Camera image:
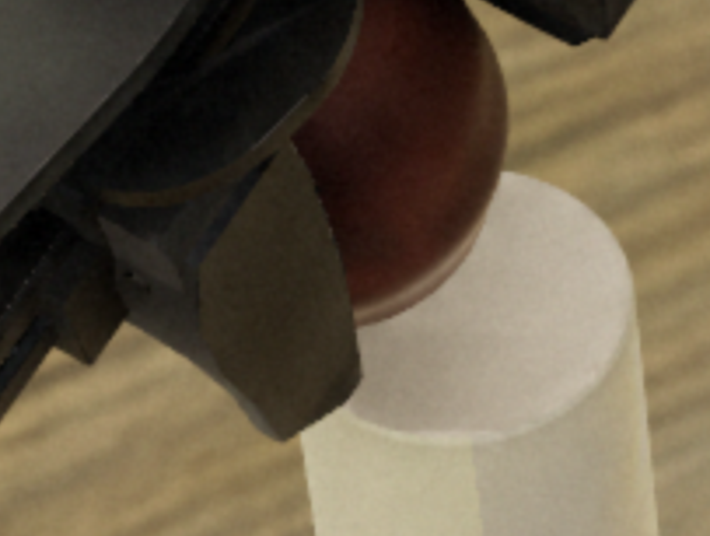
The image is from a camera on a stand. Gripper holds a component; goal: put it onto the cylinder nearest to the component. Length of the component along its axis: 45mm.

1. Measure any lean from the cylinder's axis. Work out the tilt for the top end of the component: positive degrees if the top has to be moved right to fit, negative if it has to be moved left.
+9°

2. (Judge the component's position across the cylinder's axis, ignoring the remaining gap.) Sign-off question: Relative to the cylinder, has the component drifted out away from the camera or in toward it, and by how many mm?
Out away from the camera, 2.3 mm

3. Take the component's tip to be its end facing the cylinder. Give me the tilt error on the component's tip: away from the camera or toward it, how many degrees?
Away from the camera, 9°

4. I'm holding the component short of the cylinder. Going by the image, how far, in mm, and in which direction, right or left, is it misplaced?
8.4 mm, left

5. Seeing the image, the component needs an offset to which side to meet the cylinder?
The right

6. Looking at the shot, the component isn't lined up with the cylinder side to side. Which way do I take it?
Right
